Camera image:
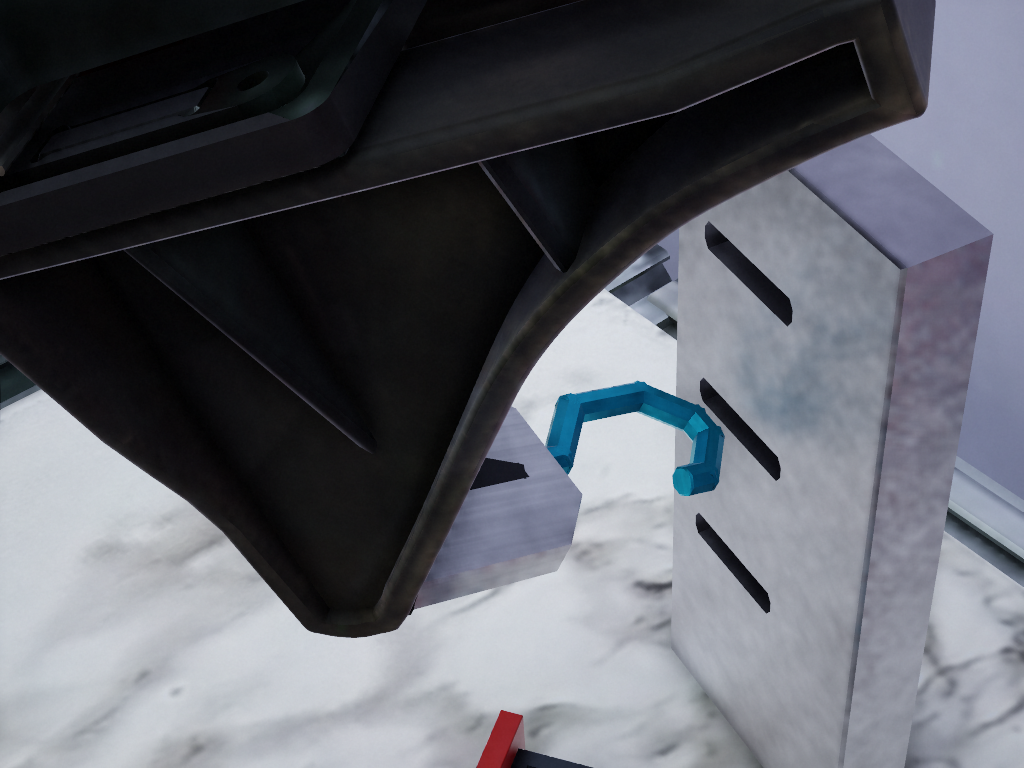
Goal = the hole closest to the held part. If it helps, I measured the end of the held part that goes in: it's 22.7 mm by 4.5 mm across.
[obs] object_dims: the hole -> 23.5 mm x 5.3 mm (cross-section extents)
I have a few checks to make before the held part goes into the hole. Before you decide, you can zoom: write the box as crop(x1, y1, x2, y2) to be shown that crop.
crop(300, 198, 870, 768)
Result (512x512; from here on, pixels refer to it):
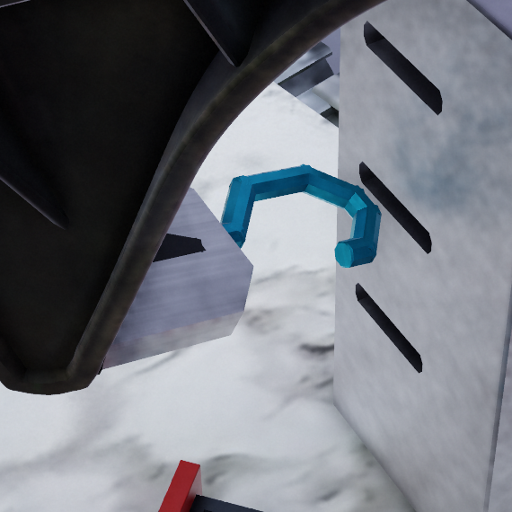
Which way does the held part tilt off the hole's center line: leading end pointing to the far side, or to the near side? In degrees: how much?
21° to the far side
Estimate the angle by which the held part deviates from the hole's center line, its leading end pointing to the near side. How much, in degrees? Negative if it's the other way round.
-21
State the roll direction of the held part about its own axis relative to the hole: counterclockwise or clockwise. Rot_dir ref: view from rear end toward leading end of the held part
clockwise
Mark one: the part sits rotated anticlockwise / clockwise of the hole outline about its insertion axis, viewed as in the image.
clockwise
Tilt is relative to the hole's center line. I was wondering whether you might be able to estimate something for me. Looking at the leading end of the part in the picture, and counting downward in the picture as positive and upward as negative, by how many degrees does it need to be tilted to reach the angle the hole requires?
-7°
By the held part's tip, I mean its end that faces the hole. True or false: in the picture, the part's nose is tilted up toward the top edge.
False
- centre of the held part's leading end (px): (369, 205)
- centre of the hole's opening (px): (394, 206)
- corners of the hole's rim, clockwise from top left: (359, 158), (432, 236), (430, 257), (358, 179)
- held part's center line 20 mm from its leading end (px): (286, 223)
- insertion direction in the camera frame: [0.88, -0.34, 0.32]
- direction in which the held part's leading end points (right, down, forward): [0.77, -0.14, 0.62]
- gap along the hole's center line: 4.5 mm
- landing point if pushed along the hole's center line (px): (390, 196)
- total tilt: 22°
